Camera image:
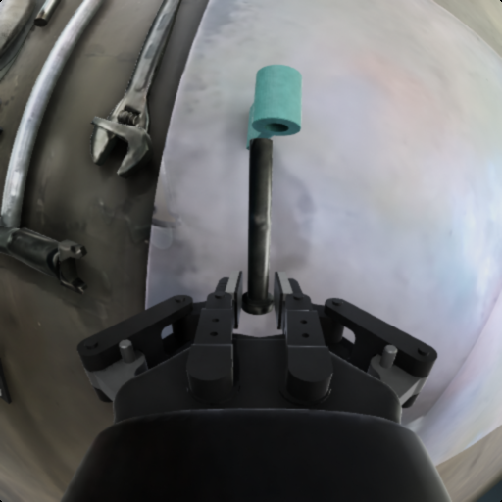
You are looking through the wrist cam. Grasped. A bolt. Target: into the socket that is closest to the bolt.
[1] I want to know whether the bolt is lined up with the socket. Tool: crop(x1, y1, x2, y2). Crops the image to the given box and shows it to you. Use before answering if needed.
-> crop(200, 80, 340, 220)
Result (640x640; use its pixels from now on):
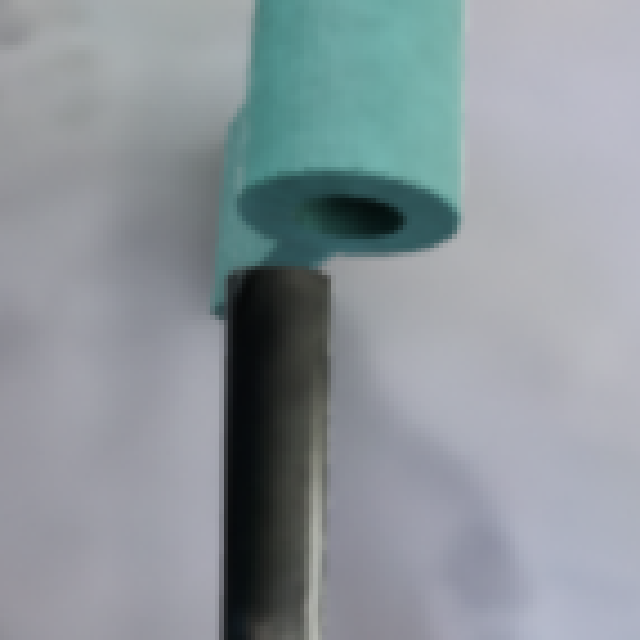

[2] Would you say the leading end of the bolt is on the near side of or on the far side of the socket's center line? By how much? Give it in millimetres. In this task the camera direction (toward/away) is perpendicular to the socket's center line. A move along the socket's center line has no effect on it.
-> 5.7 mm to the near side

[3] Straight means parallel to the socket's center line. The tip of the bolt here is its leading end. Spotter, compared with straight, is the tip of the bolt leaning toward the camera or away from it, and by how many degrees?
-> Toward the camera, 10°

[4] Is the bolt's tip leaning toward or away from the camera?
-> It's leaning toward the camera.
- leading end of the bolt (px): [278, 273]
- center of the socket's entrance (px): [348, 217]
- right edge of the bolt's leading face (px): [332, 274]
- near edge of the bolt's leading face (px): [278, 264]
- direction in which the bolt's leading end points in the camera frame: [0.01, -0.96, -0.29]
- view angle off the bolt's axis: 81°
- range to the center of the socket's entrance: 15.4 cm
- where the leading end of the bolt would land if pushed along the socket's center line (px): [284, 196]
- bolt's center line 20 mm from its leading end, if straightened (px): [267, 425]
